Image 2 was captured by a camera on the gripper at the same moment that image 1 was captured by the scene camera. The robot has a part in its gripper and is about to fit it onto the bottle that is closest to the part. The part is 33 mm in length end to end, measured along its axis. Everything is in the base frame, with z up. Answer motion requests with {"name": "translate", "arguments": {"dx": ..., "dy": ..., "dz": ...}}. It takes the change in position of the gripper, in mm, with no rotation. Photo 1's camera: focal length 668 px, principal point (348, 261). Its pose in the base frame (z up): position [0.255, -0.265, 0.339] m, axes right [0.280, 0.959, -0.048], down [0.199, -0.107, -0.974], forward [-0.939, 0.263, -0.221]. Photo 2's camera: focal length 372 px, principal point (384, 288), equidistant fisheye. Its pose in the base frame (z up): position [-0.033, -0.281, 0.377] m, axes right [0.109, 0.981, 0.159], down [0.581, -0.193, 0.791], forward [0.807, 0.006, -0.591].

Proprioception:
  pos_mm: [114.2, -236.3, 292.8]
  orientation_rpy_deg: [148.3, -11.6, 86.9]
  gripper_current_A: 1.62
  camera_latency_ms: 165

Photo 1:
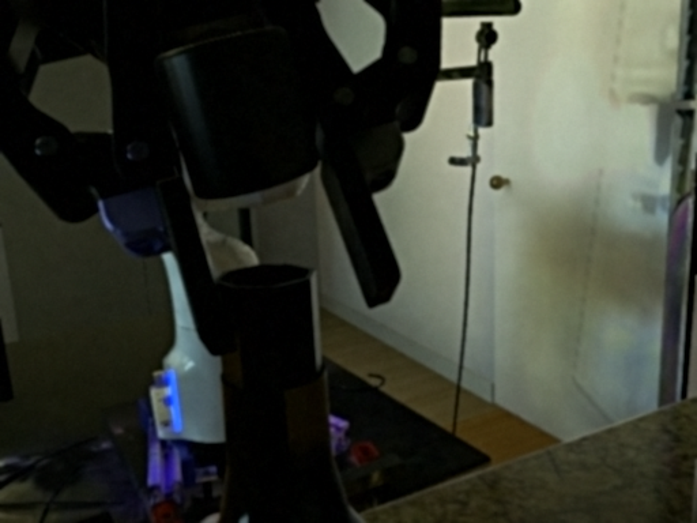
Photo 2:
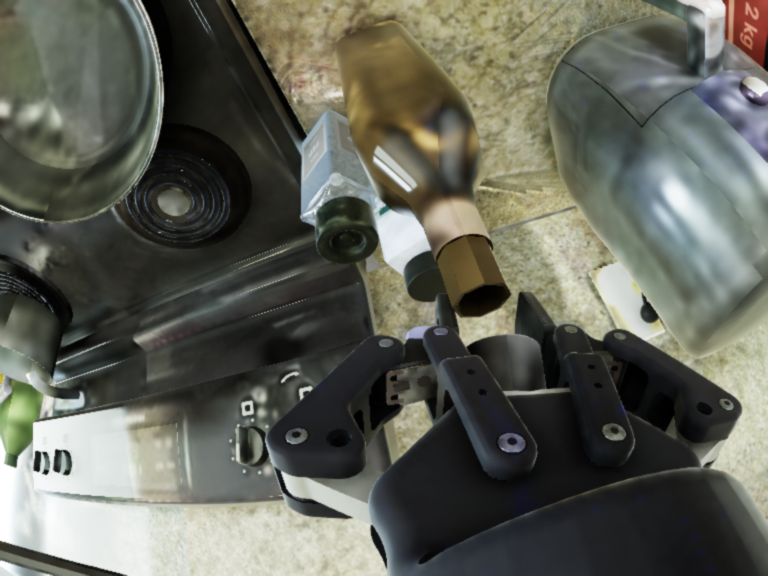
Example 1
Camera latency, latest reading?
165 ms

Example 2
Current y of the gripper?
-236.3
